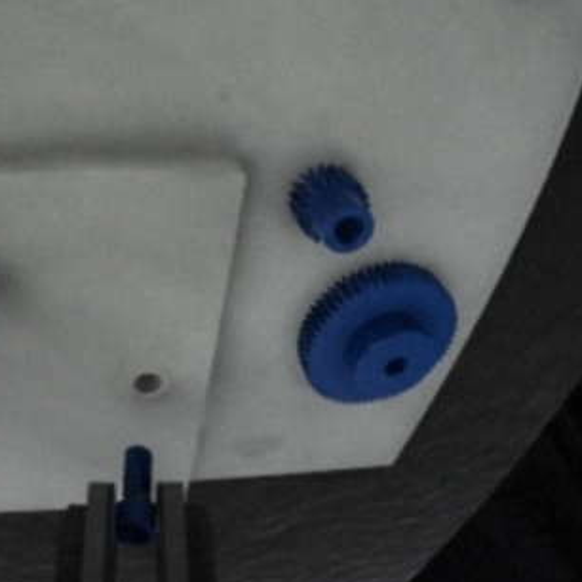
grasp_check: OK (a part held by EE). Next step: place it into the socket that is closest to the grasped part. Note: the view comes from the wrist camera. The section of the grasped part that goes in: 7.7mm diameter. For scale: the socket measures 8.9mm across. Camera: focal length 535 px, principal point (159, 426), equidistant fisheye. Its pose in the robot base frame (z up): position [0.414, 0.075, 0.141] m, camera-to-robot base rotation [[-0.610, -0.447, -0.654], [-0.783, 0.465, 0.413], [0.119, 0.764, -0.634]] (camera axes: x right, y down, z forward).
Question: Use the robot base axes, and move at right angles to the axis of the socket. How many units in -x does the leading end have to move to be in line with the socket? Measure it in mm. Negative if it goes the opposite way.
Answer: 5.8

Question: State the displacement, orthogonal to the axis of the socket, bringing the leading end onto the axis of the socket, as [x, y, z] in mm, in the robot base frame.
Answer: [-5.8, -2.8, 0.0]

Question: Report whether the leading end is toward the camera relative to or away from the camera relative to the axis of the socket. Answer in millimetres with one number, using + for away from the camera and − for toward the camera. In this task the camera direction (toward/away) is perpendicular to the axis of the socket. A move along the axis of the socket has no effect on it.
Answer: -3.3

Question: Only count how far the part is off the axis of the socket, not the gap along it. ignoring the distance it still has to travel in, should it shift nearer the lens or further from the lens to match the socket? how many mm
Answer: further from the lens, 3.3 mm

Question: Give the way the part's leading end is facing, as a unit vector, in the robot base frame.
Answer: [-0.10, -0.08, -0.99]

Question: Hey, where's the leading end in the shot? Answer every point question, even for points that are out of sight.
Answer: (138, 453)

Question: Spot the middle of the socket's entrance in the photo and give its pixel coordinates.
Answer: (147, 384)

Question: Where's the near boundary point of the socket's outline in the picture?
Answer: (146, 374)

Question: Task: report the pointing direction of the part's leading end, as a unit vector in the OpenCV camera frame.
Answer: [0.01, -0.75, 0.66]

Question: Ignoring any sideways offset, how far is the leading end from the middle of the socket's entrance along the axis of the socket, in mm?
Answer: 29.8 mm

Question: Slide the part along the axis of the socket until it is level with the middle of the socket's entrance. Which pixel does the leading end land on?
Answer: (129, 379)
